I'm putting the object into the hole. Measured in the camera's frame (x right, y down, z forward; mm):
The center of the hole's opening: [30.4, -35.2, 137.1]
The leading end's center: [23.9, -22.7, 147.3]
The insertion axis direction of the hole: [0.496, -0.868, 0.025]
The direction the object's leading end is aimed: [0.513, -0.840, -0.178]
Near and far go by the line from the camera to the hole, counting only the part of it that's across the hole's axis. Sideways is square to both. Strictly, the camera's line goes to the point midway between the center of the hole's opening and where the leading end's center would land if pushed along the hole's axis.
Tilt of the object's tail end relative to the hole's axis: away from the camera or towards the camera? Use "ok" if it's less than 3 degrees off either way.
Away
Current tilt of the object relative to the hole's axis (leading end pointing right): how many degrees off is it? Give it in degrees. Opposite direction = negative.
+2
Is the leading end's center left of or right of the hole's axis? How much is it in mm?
Left, 0.1 mm
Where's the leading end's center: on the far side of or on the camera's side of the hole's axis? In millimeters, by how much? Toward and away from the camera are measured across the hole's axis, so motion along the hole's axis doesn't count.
Far side, 10.5 mm
